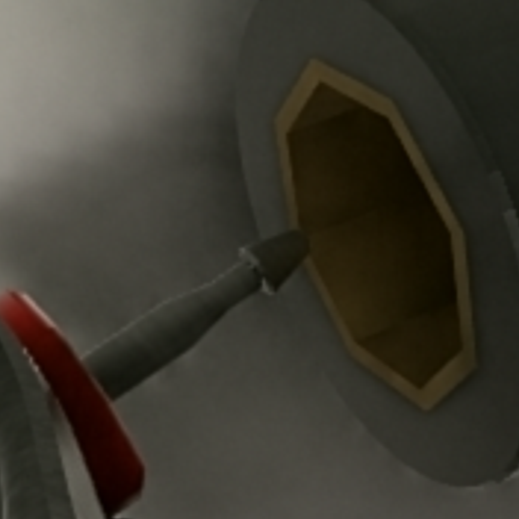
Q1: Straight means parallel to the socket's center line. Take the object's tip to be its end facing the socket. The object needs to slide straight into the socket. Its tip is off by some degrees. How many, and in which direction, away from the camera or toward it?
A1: 9.7 degrees, toward the camera.

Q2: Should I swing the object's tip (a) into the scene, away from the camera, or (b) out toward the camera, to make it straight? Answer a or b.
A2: a

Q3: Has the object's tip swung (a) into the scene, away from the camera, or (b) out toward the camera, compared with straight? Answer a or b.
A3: b

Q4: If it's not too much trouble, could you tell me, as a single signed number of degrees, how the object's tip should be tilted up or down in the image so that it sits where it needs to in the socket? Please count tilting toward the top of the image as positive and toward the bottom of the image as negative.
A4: -12.6°

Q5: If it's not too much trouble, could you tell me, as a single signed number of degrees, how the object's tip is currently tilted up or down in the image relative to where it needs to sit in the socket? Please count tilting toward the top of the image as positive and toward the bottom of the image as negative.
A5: +12.6°

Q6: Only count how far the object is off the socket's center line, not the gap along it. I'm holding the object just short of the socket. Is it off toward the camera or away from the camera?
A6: It's off away from the camera.

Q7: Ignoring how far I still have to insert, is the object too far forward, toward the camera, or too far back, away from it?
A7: It's too far back.

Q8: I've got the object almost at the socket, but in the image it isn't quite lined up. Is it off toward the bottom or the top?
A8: top
